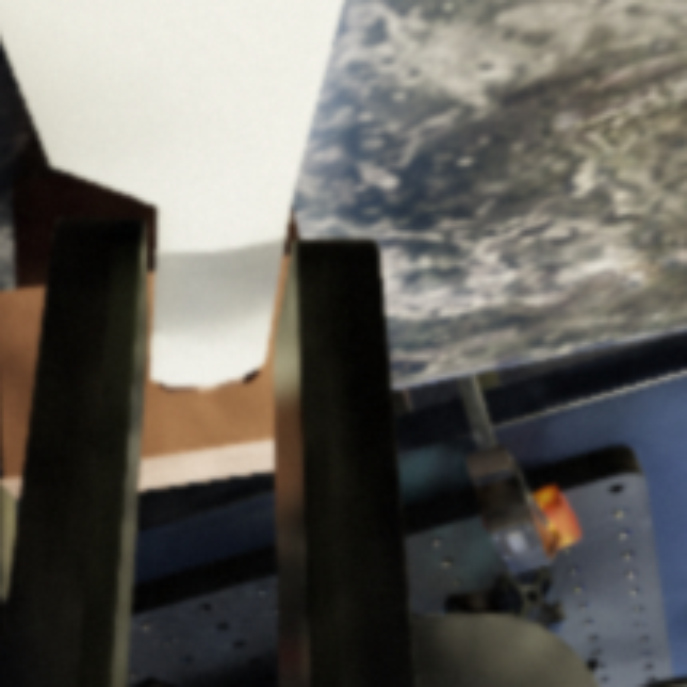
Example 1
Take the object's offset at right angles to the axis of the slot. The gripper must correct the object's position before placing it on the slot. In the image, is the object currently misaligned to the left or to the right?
To the left
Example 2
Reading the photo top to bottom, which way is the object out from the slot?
Toward the bottom
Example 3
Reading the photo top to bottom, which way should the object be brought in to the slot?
Toward the top
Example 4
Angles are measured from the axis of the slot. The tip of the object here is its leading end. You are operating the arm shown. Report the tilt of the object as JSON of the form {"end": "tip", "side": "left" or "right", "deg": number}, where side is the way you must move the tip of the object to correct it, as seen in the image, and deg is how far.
{"end": "tip", "side": "left", "deg": 3}
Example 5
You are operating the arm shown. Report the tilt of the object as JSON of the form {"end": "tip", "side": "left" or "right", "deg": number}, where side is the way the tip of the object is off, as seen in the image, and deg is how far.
{"end": "tip", "side": "right", "deg": 3}
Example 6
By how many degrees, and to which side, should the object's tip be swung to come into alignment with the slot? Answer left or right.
3 degrees, left
